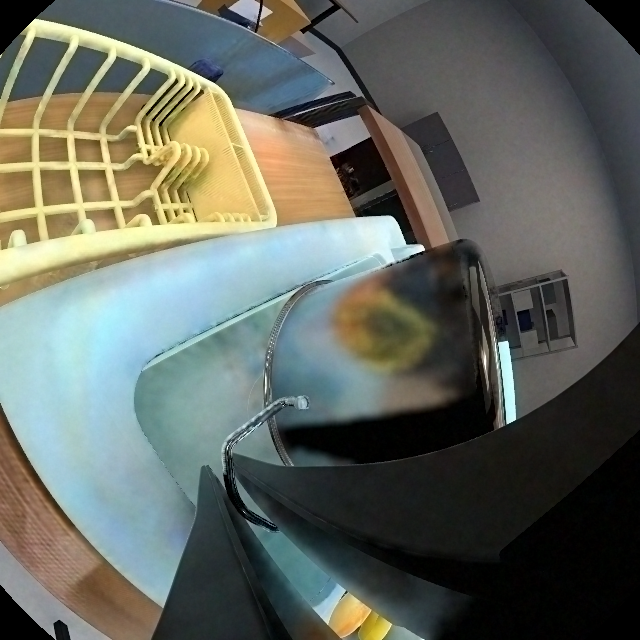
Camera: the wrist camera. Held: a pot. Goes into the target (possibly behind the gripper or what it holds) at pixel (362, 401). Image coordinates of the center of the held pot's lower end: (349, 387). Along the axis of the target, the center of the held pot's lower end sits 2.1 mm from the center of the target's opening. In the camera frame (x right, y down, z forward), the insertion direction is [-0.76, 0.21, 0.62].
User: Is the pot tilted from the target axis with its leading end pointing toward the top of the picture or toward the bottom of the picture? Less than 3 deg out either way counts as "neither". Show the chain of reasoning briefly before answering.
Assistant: Leading end at (349, 387)
50 mm back along its center line: (466, 374)
If it were straight, that would be at (465, 373)
The difference has a component of 0.4 px toward the bottom of the picture
At about 2.85 px/mm, that's 0.4 / 2.85 = 0.1 mm
Its rear end leans asin(0.1 / 50) = 0° that way
Answer: neither
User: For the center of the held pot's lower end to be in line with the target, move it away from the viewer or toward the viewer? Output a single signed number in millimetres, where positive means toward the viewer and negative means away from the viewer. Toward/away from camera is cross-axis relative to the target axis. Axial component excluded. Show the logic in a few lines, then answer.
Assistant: Leading end at (349, 387), target at (362, 401)
Gap along the axis ≈ 2.1 mm
Pushed straight in, it lands at (345, 388)
Its miss has a component of 16.0 px toward the viewer
Scale that way ≈ 1.23 px/mm
Offset = 16.0 / 1.23 = 13.0 mm
Answer: -13.0
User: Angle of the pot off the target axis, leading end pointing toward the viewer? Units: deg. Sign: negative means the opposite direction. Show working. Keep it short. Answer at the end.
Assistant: Leading end at (349, 387)
50 mm back along its center line: (466, 374)
If it were straight, that would be at (465, 373)
The difference has a component of 0.3 px away from the viewer
At about 0.55 px/mm, that's 0.3 / 0.55 = 0.5 mm
Its rear end leans asin(0.5 / 50) = 1° that way, so its leading end points toward the viewer
Answer: 1
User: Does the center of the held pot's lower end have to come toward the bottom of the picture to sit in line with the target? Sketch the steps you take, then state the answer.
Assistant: Leading end at (349, 387), target at (362, 401)
Gap along the axis ≈ 2.1 mm
Pushed straight in, it lands at (345, 388)
Its miss has a component of 14.8 px toward the top of the picture
Scale that way ≈ 2.19 px/mm
Offset = 14.8 / 2.19 = 6.8 mm
Answer: Yes
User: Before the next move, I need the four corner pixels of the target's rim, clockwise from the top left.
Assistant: (108, 373), (383, 249), (433, 402), (312, 619)
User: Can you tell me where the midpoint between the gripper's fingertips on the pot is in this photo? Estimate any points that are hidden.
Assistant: (218, 467)
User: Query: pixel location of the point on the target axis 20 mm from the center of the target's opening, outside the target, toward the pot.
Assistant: (401, 399)
